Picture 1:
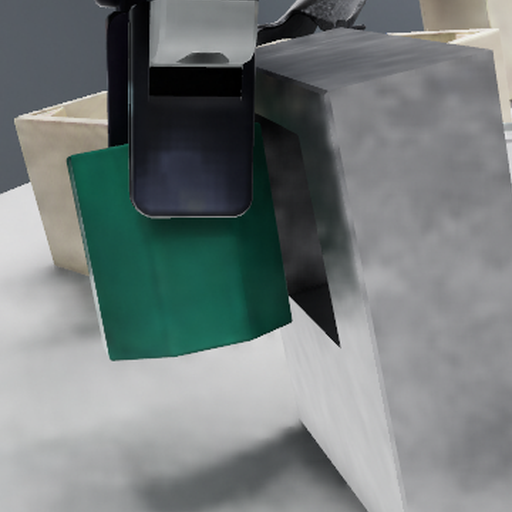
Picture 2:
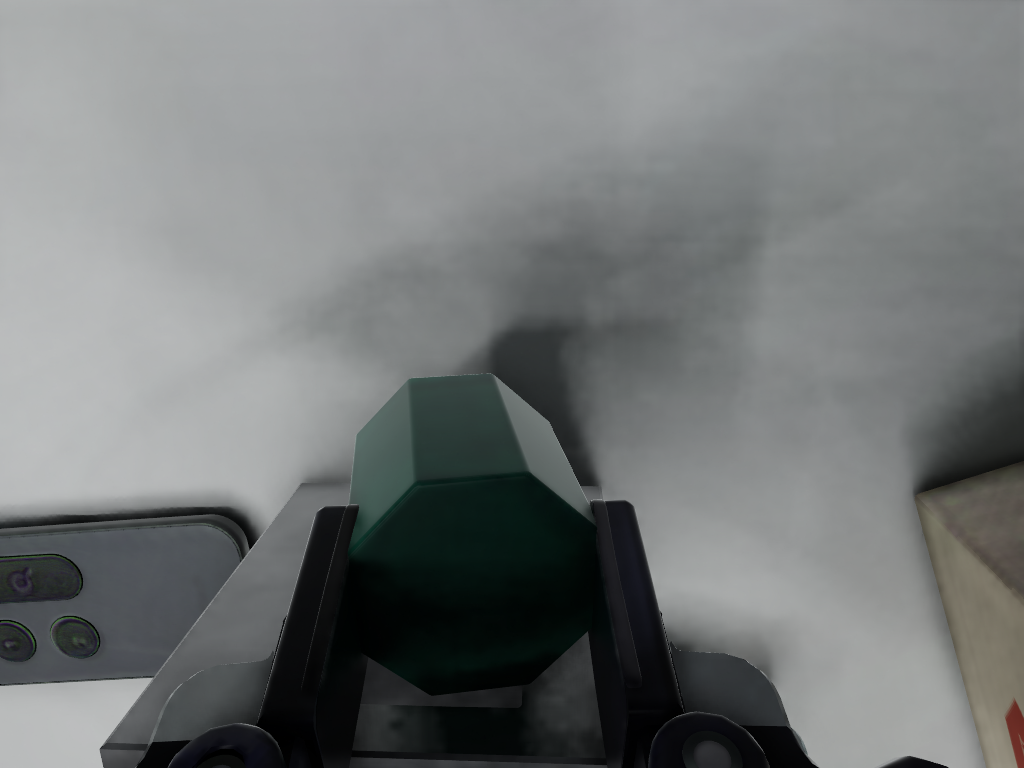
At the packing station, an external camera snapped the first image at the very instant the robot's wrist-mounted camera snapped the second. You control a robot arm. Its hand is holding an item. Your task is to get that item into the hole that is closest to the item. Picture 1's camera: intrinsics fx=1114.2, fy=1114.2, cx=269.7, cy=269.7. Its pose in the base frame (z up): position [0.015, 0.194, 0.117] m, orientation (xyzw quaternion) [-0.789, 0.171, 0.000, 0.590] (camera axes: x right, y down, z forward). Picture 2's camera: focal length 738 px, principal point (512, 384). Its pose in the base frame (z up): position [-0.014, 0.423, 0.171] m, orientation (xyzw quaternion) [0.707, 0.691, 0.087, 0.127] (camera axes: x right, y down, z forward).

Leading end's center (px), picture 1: (268, 222)
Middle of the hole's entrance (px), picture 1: (291, 222)
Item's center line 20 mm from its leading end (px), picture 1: (172, 239)
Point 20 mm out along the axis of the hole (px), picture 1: (193, 249)
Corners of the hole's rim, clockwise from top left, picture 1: (247, 108), (298, 133), (341, 349), (286, 294)
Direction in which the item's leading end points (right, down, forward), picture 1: [0.96, -0.18, 0.21]
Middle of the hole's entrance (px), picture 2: (419, 622)
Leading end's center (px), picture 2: (469, 607)
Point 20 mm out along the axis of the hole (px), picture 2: (413, 522)
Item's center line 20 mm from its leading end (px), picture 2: (465, 511)
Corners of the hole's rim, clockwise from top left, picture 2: (344, 560), (529, 563), (521, 708), (273, 701)
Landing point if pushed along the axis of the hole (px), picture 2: (470, 620)
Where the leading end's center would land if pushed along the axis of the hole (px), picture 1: (281, 218)
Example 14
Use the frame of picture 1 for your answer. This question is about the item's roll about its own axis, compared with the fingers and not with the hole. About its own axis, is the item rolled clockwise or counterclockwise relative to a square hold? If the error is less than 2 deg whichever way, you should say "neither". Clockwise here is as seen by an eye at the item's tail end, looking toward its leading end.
Counterclockwise
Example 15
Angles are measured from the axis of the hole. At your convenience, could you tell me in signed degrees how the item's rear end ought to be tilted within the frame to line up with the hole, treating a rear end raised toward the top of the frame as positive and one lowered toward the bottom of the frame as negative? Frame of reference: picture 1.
-4.9°
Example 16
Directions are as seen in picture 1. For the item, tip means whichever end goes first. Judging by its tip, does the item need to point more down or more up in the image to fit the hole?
up
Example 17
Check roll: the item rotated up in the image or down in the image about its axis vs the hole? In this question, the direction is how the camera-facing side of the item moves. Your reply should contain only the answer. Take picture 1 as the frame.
Up
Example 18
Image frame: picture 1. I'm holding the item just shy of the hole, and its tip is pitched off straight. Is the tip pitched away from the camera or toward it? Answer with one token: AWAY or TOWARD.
AWAY
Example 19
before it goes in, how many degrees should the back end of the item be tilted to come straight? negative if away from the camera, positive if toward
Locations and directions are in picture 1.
-1.5°
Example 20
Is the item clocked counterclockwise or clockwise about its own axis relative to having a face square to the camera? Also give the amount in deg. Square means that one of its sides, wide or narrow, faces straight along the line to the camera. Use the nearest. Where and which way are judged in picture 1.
3.6 deg clockwise
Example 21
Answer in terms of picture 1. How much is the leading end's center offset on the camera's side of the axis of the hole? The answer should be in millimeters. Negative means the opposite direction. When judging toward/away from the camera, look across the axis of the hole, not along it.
-9.0
